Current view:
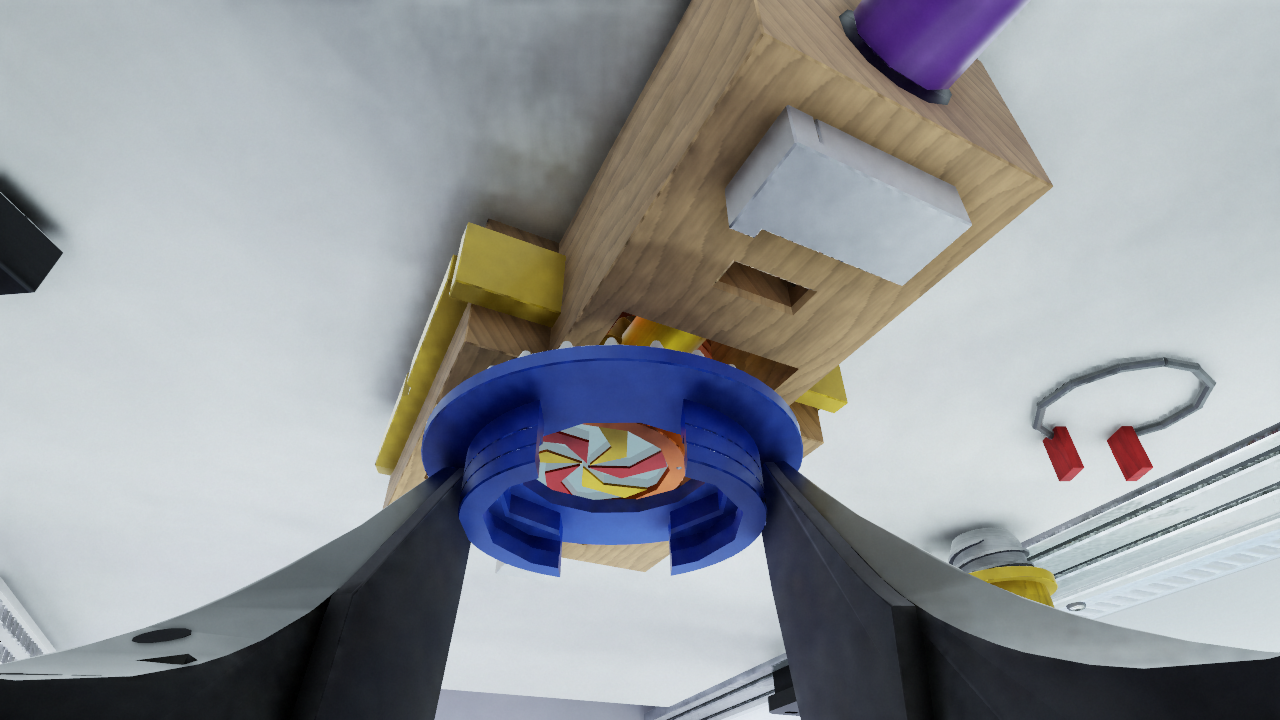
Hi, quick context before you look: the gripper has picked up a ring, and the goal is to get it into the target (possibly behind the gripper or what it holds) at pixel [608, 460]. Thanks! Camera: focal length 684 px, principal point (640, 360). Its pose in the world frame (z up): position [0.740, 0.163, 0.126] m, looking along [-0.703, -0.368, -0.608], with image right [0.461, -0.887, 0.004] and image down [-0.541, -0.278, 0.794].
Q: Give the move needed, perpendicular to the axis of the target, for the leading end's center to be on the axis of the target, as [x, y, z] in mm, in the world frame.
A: [-24.9, -10.2, 0.0]
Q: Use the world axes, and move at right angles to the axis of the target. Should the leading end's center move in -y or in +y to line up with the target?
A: -y
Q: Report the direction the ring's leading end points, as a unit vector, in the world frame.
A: [0.00, 0.02, -1.00]
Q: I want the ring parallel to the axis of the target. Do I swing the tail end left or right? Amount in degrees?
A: left, 0.9°
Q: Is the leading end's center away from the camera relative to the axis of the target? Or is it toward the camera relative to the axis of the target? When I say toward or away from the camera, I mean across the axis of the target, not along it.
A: toward
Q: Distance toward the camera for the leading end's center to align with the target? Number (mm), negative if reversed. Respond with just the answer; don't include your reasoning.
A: -26.9
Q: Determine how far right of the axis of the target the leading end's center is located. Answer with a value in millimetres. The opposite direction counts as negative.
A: 1.2
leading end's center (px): (614, 438)
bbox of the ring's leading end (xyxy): [445, 336, 779, 509]
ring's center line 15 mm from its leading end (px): (613, 500)
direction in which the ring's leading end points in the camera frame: [-0.02, -0.80, 0.61]
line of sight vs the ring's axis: 59.3°
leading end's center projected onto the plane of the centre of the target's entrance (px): (615, 403)
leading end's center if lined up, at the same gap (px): (607, 493)
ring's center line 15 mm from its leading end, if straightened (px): (612, 500)
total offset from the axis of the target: 26.9 mm
